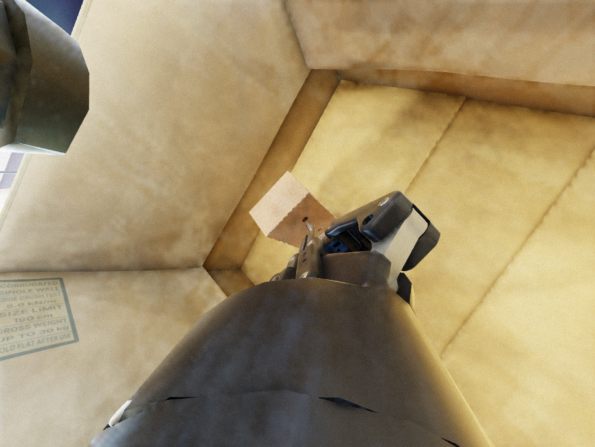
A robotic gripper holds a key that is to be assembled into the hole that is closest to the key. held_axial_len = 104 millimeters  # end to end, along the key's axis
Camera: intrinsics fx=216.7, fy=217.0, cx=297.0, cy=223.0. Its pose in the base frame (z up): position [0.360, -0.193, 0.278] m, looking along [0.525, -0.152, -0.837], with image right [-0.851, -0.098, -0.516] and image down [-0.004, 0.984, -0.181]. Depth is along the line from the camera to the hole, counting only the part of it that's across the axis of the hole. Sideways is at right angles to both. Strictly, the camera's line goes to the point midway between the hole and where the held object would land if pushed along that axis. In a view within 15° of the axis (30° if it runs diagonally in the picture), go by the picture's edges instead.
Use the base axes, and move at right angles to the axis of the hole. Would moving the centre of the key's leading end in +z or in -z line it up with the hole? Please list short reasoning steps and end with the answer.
Move right ≈ 0.5 mm, along [-0.66, -0.72, -0.24]
Move away from the camera ≈ -4.4 mm, along [0.16, 0.17, -0.97]
z: 0.5 × -0.24 + -4.4 × -0.97 = 4.1 mm
=> +z

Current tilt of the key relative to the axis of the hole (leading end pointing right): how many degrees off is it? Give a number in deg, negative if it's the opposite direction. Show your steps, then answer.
Leading end at (307, 223)
10 mm back along its center line: (312, 230)
If it were straight, that would be at (313, 230)
The difference has a component of 1.5 px left
At about 1.07 px/mm, that's 1.5 / 1.07 = 1.4 mm
Its rear end leans asin(1.4 / 10) = 8° that way, so its leading end points right
=> 8

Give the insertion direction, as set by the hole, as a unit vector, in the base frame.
[0.74, -0.68, 0.00]

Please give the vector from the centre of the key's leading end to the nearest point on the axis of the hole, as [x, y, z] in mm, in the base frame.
[-1.0, -1.1, 4.2]

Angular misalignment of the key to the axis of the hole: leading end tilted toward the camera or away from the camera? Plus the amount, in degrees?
Unclear from this view: probably between 3° away and 49° away. A closer look or another angle would help.
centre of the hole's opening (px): (305, 219)
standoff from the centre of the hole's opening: 2.3 mm
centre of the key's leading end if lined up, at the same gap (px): (306, 221)
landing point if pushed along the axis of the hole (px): (306, 221)
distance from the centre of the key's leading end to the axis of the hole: 4.4 mm
